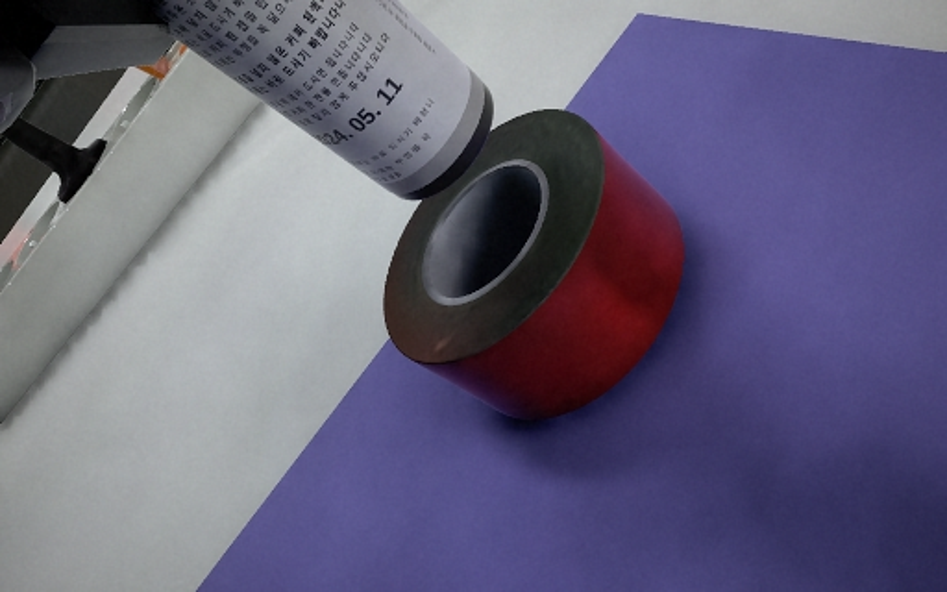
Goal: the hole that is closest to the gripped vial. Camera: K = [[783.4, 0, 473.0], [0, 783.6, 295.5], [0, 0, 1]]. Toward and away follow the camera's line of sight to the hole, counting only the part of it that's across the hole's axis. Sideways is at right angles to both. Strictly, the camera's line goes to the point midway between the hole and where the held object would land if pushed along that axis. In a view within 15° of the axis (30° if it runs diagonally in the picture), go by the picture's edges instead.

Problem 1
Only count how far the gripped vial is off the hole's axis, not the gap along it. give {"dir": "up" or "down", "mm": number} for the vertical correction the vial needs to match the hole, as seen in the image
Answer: {"dir": "down", "mm": 7.5}
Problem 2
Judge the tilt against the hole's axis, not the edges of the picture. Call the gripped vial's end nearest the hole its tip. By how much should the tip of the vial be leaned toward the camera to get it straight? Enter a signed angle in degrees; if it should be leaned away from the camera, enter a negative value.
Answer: 5°
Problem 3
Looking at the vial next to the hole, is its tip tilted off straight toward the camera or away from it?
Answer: Its tip is tilted off away from the camera.
